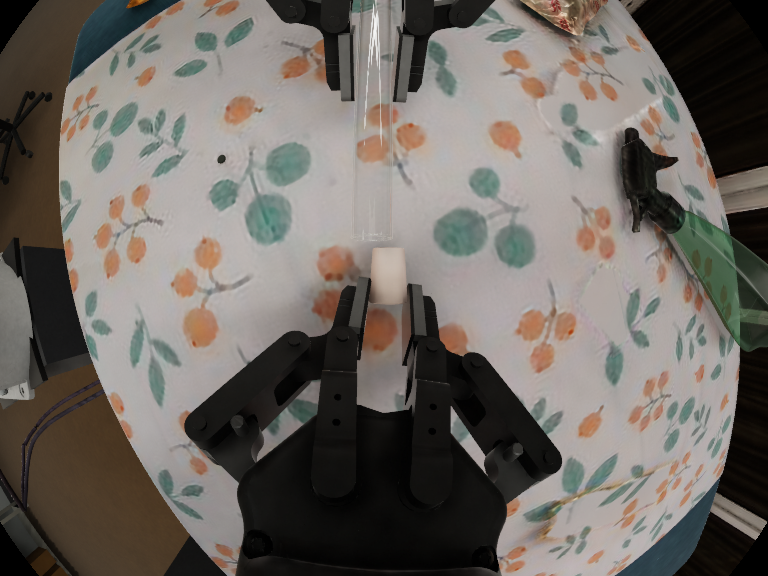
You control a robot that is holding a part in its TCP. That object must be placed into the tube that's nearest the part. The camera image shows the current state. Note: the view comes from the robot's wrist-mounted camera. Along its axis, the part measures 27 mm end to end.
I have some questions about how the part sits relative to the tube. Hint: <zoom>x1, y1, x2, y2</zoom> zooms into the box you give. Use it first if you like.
<zoom>340, 220, 460, 340</zoom>
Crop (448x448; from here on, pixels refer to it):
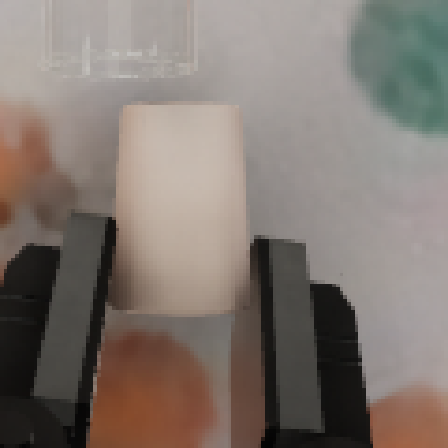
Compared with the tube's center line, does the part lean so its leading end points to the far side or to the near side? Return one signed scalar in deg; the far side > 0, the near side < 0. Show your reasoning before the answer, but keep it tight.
If it were straight, the part would be seen about 84° from end-on
It's seen about 87° from end-on
Its back end leans 87 - 84 = 3° to the far side, so its leading end points to the near side
=> -3
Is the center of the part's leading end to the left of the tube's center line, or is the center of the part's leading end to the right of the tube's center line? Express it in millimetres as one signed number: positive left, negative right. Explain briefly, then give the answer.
Leading end at (181, 105), tube at (118, 70)
Gap along the axis ≈ 3.3 mm
Pushed straight in, it lands at (181, 80)
Its miss has a component of 62.9 px right
Scale that way ≈ 7.77 px/mm
Offset = 62.9 / 7.77 = 8.1 mm
=> -8.1
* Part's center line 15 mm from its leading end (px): (180, 217)
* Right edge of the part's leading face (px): (242, 106)
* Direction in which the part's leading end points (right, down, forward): [0.01, -1.00, -0.07]
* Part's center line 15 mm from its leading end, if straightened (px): (181, 217)
